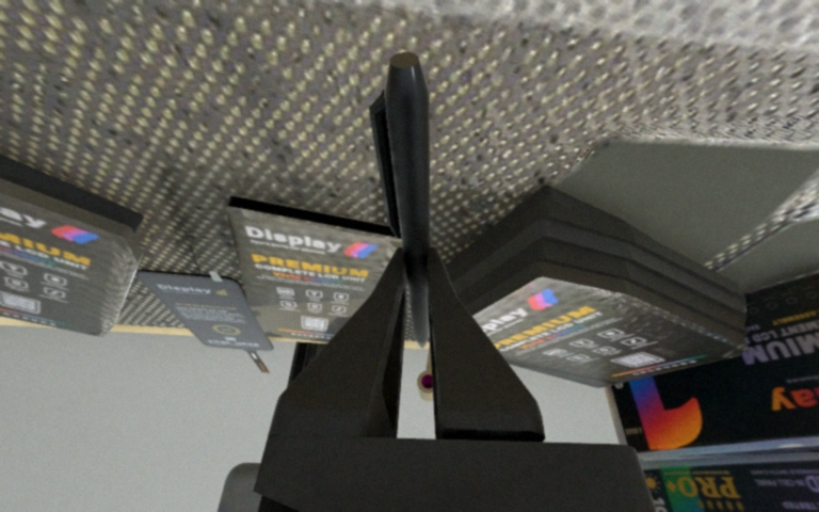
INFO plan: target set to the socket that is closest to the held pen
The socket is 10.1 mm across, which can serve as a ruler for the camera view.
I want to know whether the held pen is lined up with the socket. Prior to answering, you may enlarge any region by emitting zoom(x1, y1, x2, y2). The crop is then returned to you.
zoom(380, 300, 490, 410)
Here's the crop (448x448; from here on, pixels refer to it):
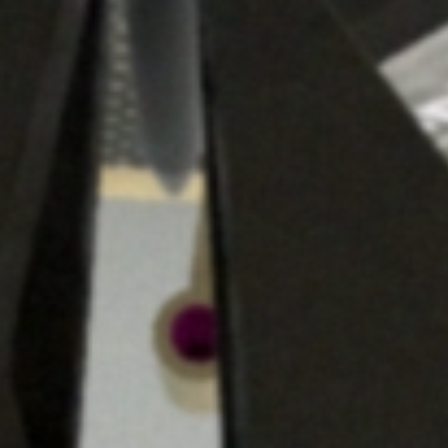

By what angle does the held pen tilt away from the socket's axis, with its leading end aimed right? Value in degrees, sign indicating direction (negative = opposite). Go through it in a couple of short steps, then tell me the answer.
Leading end at (174, 193)
50 mm back along its center line: (166, 57)
If it were straight, that would be at (161, 50)
The difference has a component of 5.3 px right
At about 8.24 px/mm, that's 5.3 / 8.24 = 0.6 mm
Its tail end leans asin(0.6 / 50) = 1° that way, so its leading end points left
=> -1

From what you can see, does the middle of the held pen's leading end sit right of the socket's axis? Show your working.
Leading end at (174, 193), socket at (198, 333)
Gap along the axis ≈ 87.9 mm
Pushed straight in, it lands at (189, 346)
Its miss has a component of 9.8 px left
Scale that way ≈ 4.99 px/mm
Offset = 9.8 / 4.99 = 2.0 mm
=> No

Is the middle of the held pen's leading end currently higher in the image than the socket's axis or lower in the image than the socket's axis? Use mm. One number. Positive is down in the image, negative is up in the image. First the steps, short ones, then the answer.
Leading end at (174, 193), socket at (198, 333)
Gap along the axis ≈ 87.9 mm
Pushed straight in, it lands at (189, 346)
Its miss has a component of 12.4 px down in the image
Scale that way ≈ 5.13 px/mm
Offset = 12.4 / 5.13 = 2.4 mm
=> +2.4

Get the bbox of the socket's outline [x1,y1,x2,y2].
[173, 308, 223, 359]

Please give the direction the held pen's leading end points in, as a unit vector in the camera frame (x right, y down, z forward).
[0.05, 0.54, 0.84]

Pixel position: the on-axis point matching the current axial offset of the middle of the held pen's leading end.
(187, 177)
